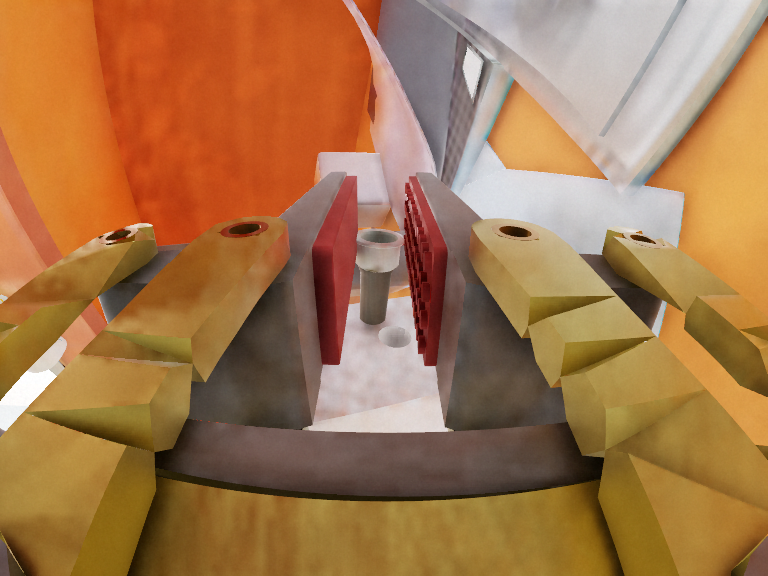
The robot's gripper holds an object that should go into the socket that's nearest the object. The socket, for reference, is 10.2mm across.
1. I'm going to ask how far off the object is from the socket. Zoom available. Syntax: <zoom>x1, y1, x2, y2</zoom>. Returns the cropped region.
<zoom>290, 220, 440, 370</zoom>
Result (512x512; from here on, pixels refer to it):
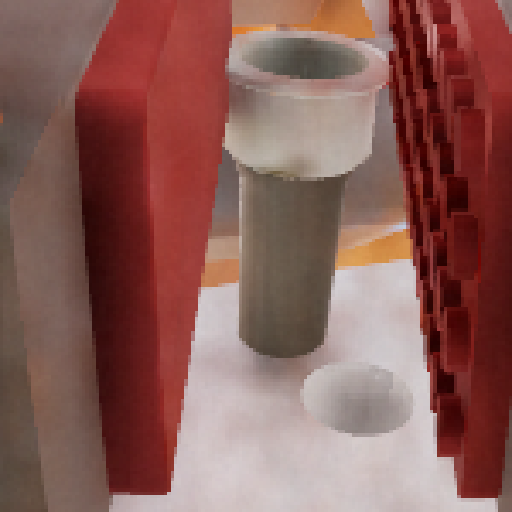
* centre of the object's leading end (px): (280, 338)

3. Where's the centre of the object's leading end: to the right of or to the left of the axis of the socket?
left

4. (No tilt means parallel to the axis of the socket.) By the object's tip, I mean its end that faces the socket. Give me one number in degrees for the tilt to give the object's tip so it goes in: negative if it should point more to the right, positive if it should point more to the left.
+2°

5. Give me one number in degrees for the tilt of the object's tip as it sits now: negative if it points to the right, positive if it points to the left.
-2°
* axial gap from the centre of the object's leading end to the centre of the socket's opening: 1.1 mm
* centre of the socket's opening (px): (358, 397)
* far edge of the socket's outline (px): (361, 362)

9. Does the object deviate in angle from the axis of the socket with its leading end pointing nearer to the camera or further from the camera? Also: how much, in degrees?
nearer, 7°

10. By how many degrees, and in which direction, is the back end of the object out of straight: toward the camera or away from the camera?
7°, away from the camera
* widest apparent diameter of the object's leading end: 89 px
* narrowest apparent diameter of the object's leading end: 46 px
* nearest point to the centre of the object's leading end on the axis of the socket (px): (359, 388)

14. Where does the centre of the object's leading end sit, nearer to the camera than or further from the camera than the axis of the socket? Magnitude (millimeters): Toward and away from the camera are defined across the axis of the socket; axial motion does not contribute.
further, 5.7 mm

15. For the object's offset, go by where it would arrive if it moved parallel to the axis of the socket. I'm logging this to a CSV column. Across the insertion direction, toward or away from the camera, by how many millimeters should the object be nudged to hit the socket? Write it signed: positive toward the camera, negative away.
5.7
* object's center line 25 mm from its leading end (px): (301, 83)
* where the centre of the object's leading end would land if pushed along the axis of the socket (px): (279, 347)
